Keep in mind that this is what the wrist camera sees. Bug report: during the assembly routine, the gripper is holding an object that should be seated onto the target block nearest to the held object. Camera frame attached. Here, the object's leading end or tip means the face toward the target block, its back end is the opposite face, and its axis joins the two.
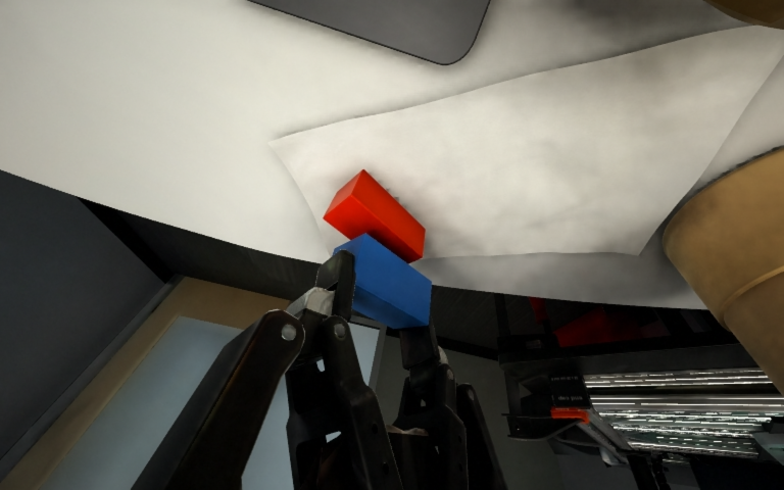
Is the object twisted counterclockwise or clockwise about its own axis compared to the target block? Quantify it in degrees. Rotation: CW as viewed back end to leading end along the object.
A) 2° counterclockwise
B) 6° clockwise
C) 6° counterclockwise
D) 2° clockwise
D

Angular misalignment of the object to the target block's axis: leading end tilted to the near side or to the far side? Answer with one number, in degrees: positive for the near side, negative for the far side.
7

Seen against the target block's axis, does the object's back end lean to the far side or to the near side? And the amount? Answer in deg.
far side, 7°

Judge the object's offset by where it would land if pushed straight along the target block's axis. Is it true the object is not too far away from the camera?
No

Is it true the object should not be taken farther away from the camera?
Yes

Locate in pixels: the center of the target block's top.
(374, 239)

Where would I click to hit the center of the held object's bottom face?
(385, 265)

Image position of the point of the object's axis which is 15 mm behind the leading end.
(381, 287)

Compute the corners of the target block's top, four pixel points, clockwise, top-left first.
(321, 218), (351, 194), (423, 258), (391, 272)

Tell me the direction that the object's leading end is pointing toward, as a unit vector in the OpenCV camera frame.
[0.16, -0.81, 0.57]

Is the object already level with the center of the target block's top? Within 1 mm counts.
no

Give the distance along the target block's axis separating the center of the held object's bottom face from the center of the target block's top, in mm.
8.1 mm

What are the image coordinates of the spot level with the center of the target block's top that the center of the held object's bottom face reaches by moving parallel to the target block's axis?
(387, 255)

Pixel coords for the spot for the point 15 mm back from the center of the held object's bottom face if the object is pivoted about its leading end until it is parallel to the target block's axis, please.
(380, 285)
